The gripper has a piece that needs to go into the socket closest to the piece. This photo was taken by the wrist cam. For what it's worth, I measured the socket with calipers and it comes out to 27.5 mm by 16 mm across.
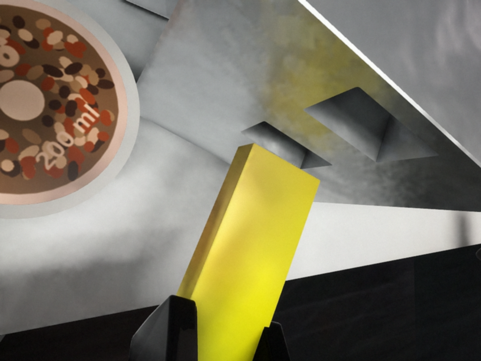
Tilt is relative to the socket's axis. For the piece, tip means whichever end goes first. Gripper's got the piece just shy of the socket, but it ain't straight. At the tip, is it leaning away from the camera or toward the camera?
Toward
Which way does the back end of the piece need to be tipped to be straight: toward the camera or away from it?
The back end needs to be tipped toward the camera.
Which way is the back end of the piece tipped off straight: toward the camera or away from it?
The back end is tipped away from the camera.
